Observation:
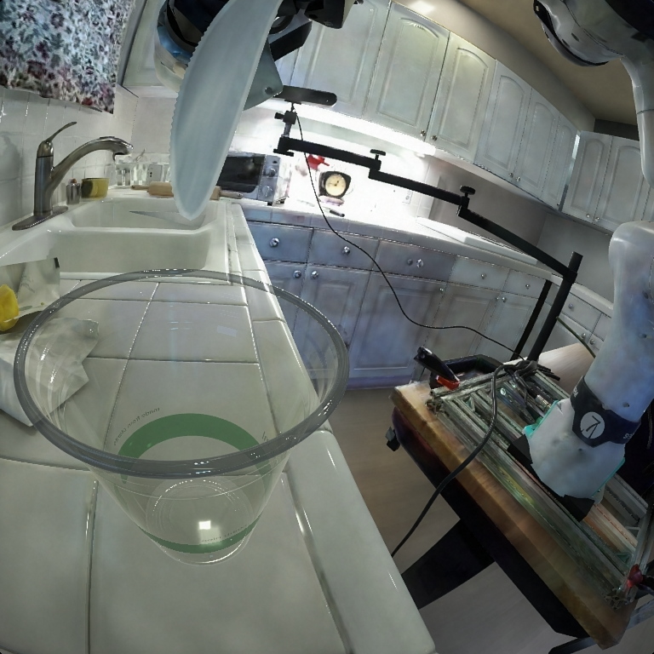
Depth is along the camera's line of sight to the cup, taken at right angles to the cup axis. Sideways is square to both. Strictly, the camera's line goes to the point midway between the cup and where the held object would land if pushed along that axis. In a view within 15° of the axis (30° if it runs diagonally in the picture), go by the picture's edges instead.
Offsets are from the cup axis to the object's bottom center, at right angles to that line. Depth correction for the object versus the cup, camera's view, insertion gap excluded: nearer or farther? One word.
farther
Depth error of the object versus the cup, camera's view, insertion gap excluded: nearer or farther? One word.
nearer
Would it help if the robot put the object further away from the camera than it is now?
Yes
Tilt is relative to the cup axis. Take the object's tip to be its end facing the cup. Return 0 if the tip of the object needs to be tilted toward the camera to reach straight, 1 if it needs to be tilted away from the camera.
1
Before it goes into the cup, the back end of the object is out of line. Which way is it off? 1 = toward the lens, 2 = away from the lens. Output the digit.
2
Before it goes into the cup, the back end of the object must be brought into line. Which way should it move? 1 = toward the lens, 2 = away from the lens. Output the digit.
1
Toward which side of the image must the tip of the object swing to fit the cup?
Right
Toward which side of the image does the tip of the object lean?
Left
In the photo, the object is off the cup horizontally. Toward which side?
The right side
